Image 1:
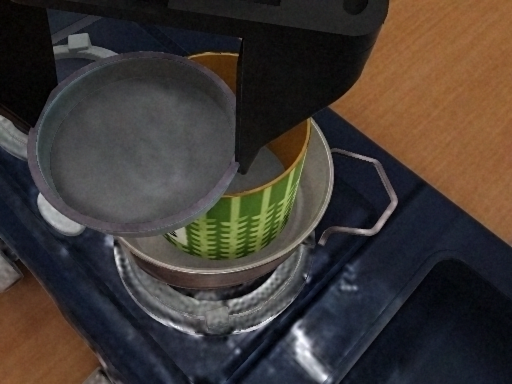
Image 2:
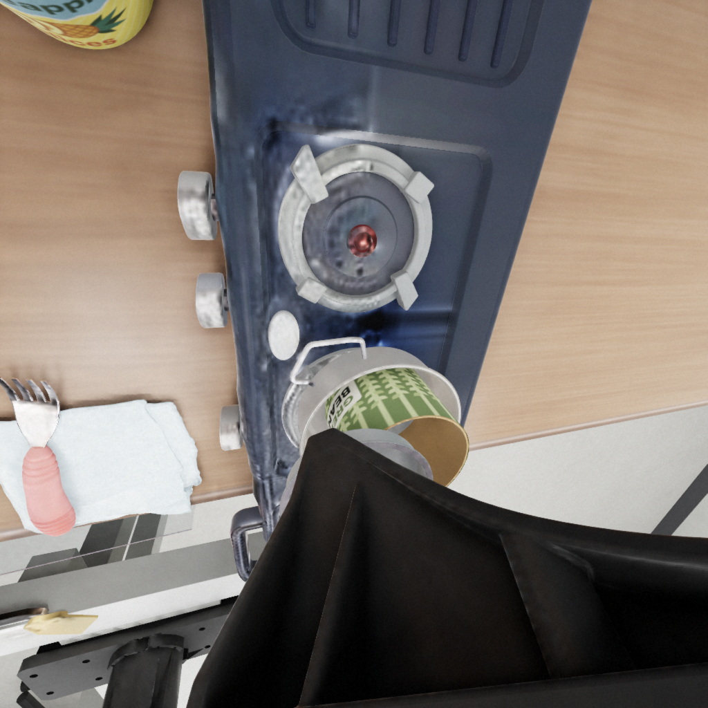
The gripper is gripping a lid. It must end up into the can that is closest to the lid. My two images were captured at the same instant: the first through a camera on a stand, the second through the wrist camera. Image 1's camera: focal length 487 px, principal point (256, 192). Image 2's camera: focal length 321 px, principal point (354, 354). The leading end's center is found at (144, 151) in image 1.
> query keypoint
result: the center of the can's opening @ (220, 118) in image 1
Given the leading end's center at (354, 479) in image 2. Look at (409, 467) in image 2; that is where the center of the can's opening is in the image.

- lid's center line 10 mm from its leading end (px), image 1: (138, 133)
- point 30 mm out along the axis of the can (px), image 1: (220, 53)
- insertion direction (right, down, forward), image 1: [-0.07, 0.50, 0.86]
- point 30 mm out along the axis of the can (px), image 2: (441, 525)
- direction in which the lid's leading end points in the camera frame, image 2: [-0.21, -0.48, 0.85]
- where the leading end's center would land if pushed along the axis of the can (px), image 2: (351, 472)
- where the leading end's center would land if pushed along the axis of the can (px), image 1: (146, 159)
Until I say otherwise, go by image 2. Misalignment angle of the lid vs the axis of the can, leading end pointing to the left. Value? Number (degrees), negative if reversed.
-3
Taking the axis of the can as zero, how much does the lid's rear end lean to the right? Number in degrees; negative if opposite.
-3
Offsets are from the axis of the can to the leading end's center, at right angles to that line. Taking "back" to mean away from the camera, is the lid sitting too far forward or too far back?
too far forward
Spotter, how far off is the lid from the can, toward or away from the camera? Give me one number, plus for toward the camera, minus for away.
+14.9 mm
